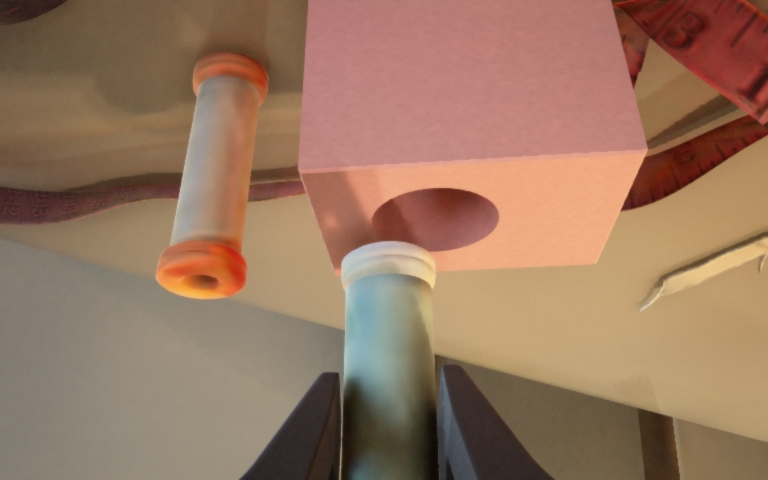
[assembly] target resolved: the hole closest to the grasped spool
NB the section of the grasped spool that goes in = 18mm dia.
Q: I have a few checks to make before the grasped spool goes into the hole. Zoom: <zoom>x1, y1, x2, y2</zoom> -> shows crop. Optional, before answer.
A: <zoom>110, 30, 560, 480</zoom>
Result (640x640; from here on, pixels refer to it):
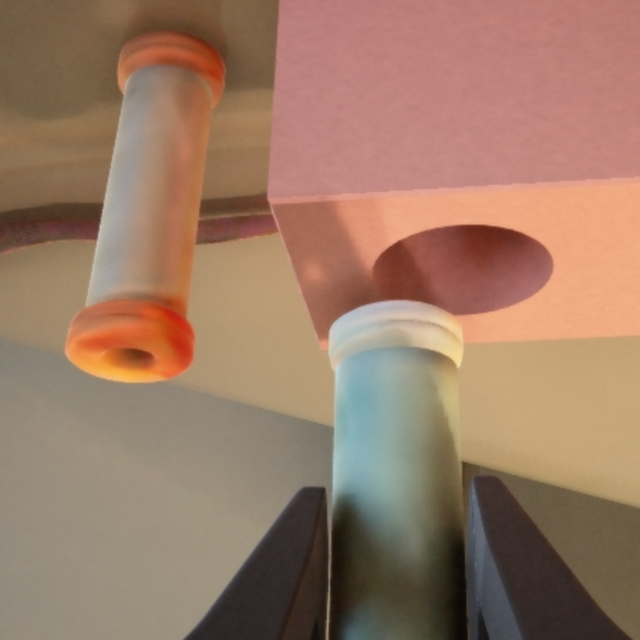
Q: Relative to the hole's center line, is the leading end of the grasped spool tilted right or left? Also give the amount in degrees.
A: 0.5° right
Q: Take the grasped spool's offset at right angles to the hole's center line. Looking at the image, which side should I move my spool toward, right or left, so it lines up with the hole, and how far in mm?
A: Right, 9.0 mm
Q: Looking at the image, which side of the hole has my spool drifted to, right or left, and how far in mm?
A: Left, 9.0 mm
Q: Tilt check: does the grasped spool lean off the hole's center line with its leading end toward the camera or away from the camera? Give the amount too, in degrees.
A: 0.2° toward
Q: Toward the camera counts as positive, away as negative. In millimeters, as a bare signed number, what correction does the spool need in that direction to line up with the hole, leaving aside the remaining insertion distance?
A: 9.1
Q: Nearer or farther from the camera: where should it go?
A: nearer
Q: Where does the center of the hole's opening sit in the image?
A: [462, 273]
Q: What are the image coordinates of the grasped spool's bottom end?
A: [395, 327]
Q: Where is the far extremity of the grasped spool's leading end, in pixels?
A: [398, 354]
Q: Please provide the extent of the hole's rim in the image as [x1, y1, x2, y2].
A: [372, 224, 553, 315]
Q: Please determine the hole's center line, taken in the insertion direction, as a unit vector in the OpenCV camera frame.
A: [-0.01, -0.88, 0.48]
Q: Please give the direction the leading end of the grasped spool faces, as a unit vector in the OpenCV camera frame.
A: [0.00, -0.88, 0.47]
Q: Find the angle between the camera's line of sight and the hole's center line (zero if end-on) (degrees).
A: 60.2
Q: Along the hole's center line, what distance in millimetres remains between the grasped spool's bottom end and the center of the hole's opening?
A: 2.8 mm
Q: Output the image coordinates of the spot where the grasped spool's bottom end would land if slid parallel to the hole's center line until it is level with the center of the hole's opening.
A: [395, 309]
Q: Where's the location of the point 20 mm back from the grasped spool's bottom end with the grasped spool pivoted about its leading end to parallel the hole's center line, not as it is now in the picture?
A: [397, 469]
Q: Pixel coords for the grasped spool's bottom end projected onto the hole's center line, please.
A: [463, 292]
